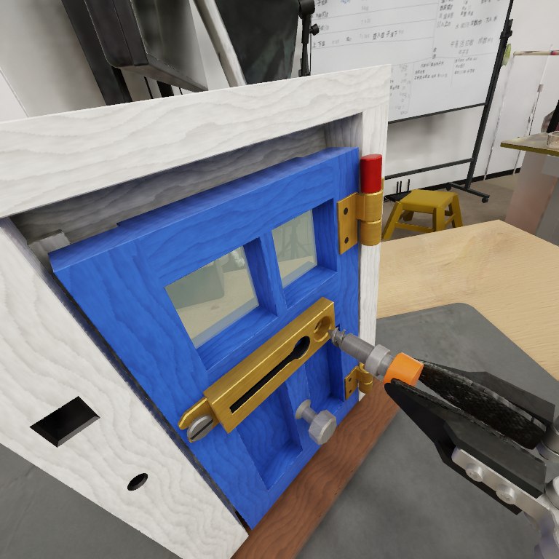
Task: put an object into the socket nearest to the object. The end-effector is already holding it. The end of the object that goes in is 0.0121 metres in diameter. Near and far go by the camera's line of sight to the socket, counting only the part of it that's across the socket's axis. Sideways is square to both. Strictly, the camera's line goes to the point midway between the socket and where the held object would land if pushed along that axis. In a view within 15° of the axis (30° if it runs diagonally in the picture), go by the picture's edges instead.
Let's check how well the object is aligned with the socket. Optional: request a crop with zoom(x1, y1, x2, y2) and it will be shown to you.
zoom(280, 260, 400, 380)
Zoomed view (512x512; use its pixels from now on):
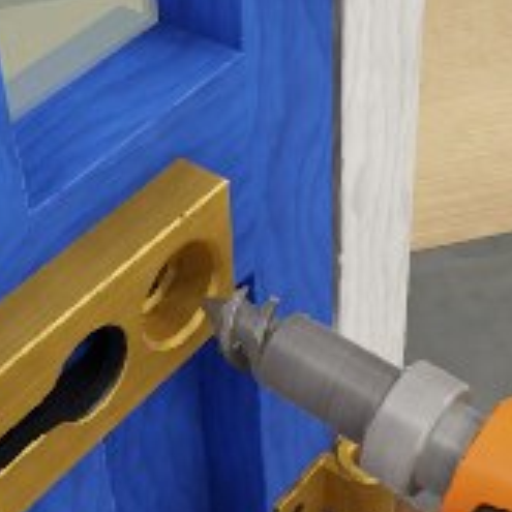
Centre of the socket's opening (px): (181, 293)
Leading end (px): (203, 302)
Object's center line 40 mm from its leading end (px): (453, 451)
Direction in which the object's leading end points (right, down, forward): [-0.70, -0.36, 0.62]
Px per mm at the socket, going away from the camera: 3.1
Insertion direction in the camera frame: [-0.67, -0.32, 0.67]
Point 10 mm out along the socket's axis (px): (232, 322)
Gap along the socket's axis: 6 mm
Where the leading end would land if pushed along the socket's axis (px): (170, 283)
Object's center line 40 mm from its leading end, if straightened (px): (451, 443)

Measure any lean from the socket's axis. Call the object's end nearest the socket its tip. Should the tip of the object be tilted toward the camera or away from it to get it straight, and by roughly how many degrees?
Away from the camera, 4°

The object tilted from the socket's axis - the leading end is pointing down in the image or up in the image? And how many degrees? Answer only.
Up, 1°

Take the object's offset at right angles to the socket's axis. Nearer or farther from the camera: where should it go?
farther

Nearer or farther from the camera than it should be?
nearer
